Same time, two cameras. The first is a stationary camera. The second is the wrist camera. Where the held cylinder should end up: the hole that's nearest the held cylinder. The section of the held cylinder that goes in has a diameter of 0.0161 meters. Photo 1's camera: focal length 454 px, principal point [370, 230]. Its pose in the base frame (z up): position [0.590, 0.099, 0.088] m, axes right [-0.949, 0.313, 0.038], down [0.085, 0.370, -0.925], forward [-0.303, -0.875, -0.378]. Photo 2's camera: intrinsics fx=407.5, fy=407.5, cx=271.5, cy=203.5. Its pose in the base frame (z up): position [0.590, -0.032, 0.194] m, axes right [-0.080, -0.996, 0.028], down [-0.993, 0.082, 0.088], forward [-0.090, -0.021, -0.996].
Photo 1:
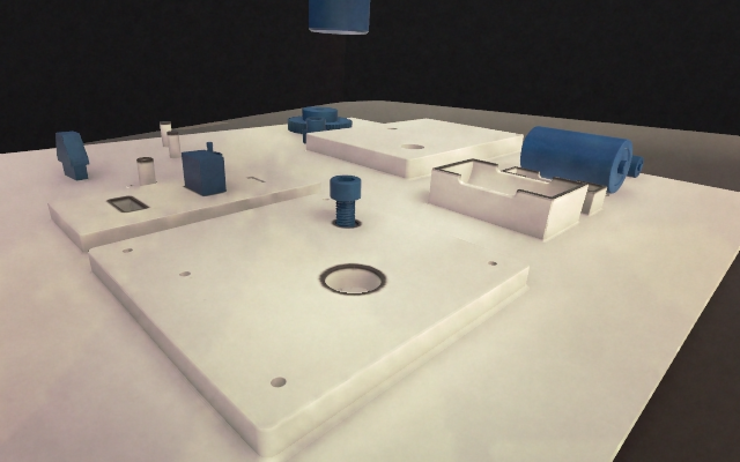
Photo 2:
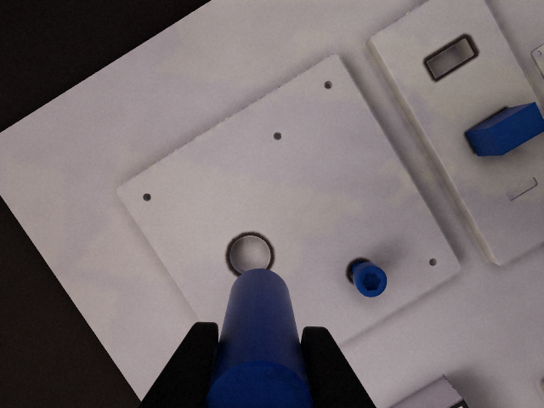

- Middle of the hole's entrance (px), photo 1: [353, 278]
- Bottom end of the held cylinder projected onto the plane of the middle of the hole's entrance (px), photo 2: [260, 245]
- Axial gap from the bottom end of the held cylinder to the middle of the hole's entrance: 72.0 mm
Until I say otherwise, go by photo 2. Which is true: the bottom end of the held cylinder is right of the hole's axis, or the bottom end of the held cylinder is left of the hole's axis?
Right
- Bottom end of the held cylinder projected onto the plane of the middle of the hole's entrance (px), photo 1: [336, 273]
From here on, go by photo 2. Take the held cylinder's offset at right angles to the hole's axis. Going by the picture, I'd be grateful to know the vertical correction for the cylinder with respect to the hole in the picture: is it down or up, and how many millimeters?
Down, 4.8 mm
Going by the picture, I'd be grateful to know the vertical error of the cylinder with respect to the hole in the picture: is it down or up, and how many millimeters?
Up, 4.8 mm
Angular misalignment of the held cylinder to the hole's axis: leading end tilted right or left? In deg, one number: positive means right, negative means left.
0
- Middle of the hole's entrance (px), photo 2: [250, 256]
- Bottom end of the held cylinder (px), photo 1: [338, 33]
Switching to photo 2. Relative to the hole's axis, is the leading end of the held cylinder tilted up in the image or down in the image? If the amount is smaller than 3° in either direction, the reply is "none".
none
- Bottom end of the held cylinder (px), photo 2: [259, 297]
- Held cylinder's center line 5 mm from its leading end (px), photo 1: [339, 12]
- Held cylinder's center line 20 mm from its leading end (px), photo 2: [260, 329]
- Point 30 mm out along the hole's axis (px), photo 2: [247, 273]
